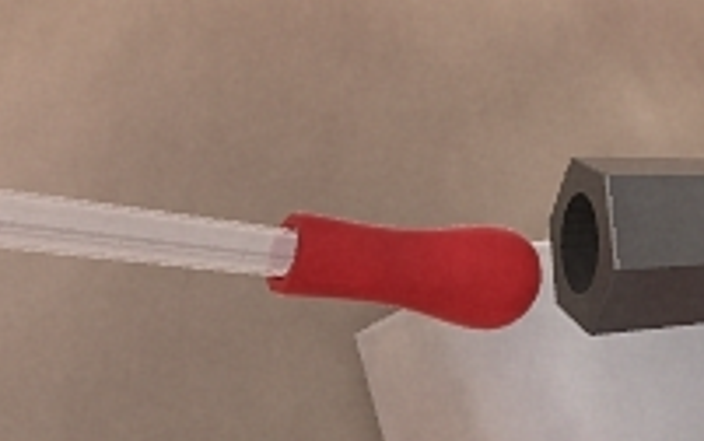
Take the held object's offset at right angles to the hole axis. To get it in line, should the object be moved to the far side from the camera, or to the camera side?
To the camera side, 3.3 mm.

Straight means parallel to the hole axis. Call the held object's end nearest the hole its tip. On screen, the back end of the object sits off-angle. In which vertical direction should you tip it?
Down

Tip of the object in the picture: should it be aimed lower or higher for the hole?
higher

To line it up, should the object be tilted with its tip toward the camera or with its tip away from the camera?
Tilt it 15.2° with its tip toward the camera.

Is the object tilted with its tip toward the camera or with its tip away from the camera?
It's tilted 15.2° with its tip away from the camera.

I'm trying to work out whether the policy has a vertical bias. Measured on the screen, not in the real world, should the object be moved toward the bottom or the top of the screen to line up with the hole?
Top
